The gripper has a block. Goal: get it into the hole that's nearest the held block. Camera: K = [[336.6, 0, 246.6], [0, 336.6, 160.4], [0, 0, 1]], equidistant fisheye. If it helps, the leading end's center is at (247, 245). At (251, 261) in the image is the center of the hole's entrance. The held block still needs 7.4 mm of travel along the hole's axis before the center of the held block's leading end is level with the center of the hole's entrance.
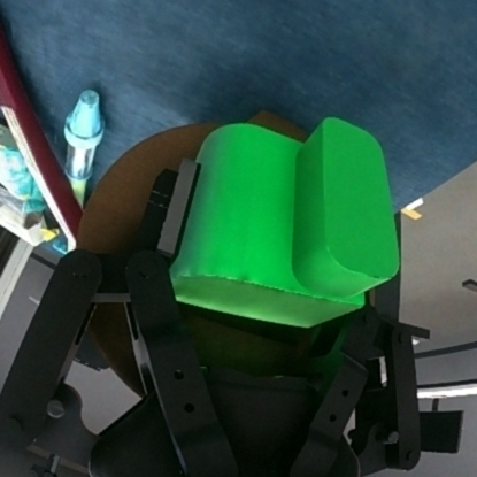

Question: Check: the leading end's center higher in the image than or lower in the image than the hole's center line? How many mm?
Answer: 4.5 mm higher

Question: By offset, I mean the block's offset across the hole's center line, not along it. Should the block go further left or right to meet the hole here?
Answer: right

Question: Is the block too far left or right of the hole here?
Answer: left

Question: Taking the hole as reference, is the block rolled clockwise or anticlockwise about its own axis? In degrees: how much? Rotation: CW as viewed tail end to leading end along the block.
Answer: 5 degrees anticlockwise

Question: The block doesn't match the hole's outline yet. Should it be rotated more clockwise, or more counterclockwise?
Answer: It should be rotated more clockwise.

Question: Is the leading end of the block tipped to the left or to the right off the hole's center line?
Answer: right

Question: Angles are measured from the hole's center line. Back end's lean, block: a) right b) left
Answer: b

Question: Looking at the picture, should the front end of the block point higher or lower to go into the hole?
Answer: higher

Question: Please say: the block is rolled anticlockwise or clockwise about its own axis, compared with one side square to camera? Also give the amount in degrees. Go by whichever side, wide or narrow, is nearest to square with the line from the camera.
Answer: 33 degrees anticlockwise

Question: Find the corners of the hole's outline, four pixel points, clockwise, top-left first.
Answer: (207, 176), (317, 226), (297, 346), (161, 302)

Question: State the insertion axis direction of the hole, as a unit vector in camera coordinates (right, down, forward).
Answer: [-0.41, 0.50, 0.76]

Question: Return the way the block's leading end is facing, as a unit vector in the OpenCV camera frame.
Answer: [-0.37, 0.57, 0.73]

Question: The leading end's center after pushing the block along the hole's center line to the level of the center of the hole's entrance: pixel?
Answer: (240, 250)
